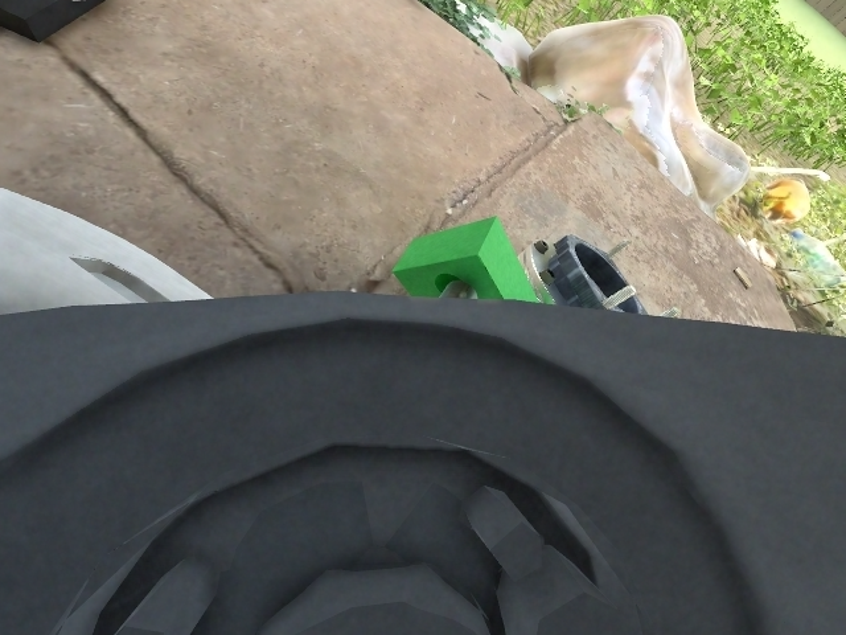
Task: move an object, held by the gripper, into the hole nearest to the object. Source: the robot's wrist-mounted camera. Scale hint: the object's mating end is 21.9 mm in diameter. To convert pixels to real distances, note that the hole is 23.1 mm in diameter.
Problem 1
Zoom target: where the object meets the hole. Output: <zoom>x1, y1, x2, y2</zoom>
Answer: <zoom>400, 210, 540, 350</zoom>
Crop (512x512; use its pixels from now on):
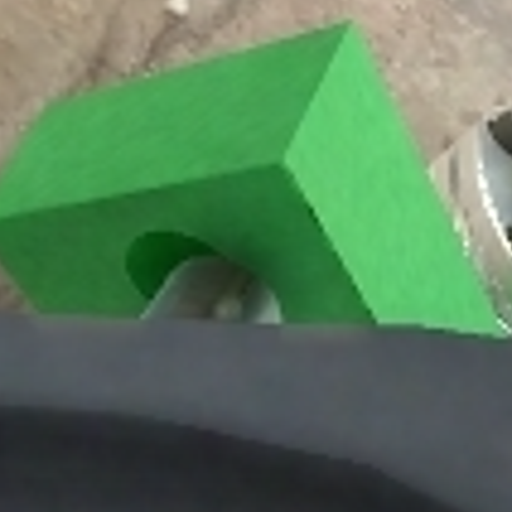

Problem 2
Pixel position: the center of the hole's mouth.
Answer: (184, 278)

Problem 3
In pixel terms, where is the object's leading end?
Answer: (224, 305)

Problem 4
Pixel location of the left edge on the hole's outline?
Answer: (125, 249)

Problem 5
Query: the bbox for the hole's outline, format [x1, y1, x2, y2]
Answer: [124, 230, 244, 323]

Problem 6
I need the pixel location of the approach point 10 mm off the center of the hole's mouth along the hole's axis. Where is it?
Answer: (162, 319)

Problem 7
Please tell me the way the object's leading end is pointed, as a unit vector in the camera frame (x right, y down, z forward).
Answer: [0.44, -0.65, 0.62]

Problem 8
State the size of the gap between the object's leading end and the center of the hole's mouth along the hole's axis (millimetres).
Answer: 3.0

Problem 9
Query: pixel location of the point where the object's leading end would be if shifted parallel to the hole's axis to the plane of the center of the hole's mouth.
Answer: (230, 293)

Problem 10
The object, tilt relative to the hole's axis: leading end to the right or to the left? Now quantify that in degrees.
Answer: 4° right

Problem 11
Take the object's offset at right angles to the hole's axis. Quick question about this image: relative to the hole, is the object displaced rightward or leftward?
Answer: It's displaced rightward.

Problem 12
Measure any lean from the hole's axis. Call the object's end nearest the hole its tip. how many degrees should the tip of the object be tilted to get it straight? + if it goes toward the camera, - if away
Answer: +8°

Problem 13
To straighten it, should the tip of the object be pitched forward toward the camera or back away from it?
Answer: The tip should be pitched forward toward the camera.

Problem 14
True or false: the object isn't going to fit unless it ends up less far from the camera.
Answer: False
